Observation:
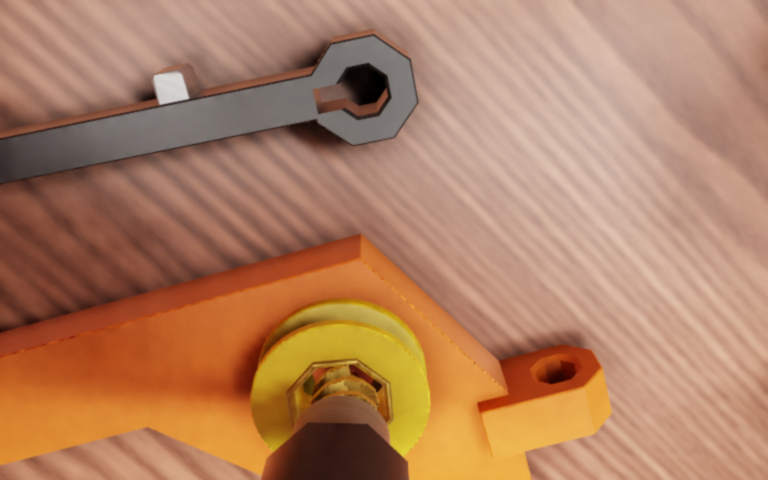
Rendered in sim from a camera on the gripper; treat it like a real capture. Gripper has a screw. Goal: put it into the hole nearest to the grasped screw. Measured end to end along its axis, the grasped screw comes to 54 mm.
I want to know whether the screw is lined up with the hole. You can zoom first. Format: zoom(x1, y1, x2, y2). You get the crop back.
zoom(240, 240, 480, 480)
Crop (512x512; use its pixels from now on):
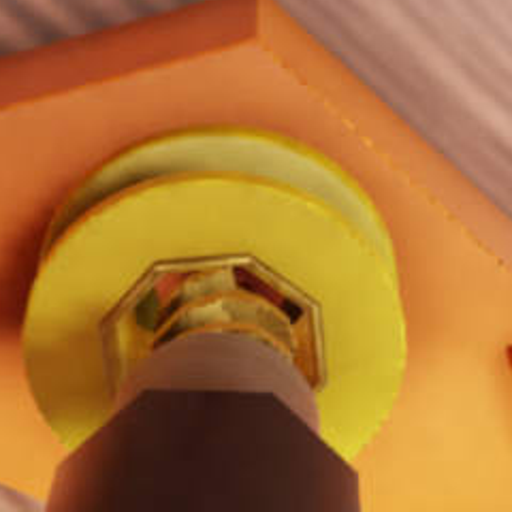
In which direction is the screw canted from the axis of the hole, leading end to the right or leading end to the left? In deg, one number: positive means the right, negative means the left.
1
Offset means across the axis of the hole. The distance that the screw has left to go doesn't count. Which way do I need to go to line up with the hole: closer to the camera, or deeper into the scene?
Deeper into the scene.
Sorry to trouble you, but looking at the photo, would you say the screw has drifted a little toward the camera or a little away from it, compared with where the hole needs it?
toward
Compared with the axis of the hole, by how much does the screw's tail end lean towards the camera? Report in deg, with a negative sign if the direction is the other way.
4
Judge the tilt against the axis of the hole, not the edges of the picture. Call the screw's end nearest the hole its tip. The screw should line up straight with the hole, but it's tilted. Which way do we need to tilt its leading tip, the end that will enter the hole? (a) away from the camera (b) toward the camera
b
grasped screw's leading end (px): (225, 325)
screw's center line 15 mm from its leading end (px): (216, 420)
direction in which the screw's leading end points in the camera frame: [-0.01, -0.28, 0.96]
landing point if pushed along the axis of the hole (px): (225, 313)
